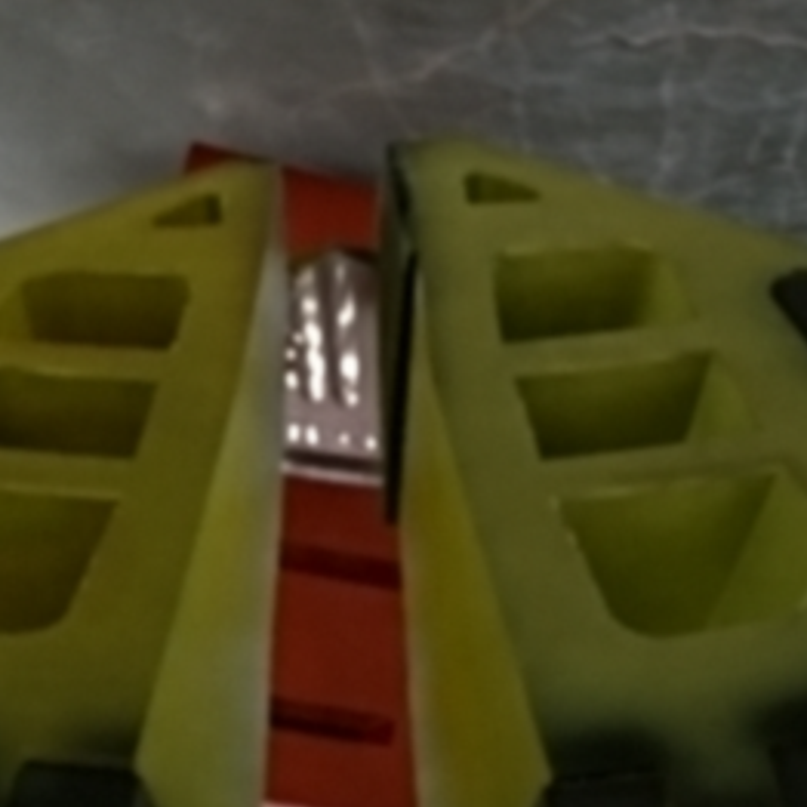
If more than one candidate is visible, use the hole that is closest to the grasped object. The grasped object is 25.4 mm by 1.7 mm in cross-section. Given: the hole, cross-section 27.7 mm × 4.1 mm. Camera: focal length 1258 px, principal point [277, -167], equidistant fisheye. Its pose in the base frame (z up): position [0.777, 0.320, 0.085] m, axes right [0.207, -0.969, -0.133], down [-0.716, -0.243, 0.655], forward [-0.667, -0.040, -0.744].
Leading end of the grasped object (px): [345, 474]
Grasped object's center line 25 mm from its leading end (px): [340, 385]
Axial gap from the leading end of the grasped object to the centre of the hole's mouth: 24.7 mm
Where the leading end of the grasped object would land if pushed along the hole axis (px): [296, 530]
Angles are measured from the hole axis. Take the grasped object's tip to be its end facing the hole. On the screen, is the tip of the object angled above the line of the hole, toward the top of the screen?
No
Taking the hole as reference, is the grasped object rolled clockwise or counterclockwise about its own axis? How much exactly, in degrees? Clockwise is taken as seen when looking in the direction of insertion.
1° clockwise
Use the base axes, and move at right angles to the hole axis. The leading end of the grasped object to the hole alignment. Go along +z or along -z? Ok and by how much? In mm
3.7 mm +z
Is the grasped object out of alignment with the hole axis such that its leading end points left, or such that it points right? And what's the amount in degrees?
15° right
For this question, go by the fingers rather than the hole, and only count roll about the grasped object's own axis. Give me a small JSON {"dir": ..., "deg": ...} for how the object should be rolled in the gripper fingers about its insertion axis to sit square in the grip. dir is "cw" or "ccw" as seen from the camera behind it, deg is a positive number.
{"dir": "ccw", "deg": 10}
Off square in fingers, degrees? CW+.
+10°
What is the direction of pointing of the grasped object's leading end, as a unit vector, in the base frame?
[-0.96, -0.27, 0.00]
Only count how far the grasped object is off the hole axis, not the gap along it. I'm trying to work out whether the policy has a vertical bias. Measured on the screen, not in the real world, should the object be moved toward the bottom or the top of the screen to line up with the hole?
Bottom
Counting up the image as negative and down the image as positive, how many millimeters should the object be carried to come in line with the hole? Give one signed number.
+4.0 mm
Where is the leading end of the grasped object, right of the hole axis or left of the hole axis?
Left
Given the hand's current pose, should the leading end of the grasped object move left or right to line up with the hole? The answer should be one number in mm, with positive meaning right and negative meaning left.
1.9
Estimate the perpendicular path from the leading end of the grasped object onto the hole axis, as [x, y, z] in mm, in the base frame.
[0.0, -2.4, 3.7]
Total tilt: 16°
